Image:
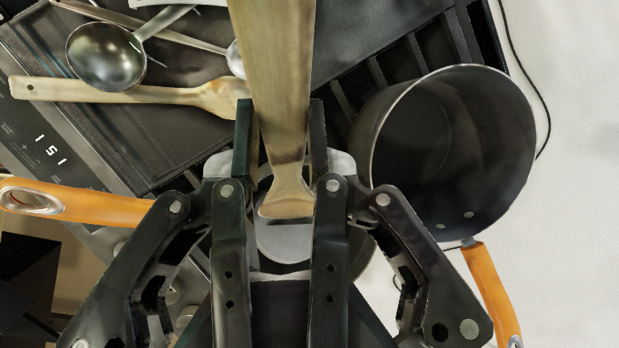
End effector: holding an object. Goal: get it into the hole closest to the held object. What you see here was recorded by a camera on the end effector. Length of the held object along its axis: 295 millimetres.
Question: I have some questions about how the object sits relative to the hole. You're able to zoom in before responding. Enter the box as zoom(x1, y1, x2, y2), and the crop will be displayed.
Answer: zoom(200, 90, 400, 290)
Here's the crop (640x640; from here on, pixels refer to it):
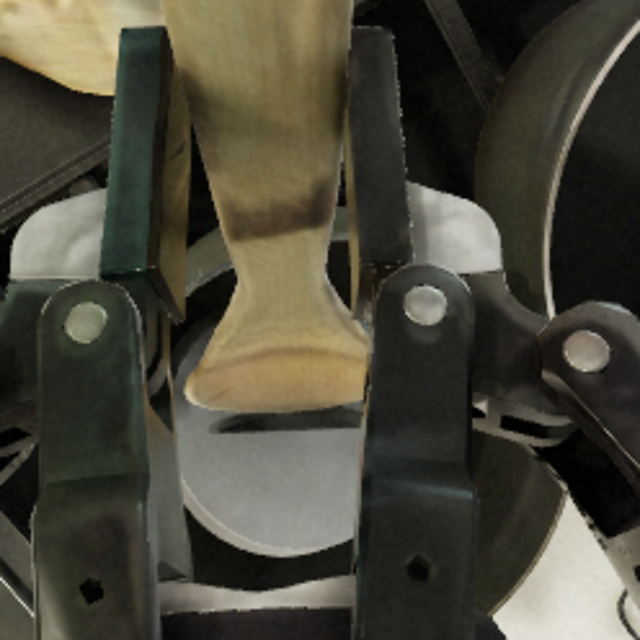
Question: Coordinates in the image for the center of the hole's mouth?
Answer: (297, 417)
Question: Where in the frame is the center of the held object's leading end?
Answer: (292, 405)
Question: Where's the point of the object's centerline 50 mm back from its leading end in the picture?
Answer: (289, 366)
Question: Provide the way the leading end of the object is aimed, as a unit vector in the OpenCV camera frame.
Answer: [-0.04, 0.37, 0.93]
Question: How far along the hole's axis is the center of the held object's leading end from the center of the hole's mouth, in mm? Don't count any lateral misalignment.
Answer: Unclear at this size: probably 0 to 28 mm. A closer look would help.
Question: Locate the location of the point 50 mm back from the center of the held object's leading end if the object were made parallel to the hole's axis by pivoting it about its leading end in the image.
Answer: (320, 369)
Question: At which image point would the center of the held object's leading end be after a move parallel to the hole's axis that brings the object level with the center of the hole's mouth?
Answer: (286, 412)
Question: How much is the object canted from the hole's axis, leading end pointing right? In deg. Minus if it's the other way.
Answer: 11
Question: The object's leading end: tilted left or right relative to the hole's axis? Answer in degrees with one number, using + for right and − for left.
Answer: 11
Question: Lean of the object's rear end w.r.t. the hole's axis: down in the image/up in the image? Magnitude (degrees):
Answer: Up, 1 degree
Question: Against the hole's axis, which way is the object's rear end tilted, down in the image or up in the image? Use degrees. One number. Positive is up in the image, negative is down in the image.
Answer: 1
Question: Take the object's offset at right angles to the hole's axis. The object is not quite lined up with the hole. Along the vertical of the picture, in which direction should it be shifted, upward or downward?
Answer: Downward
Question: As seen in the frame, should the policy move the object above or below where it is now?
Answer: Below
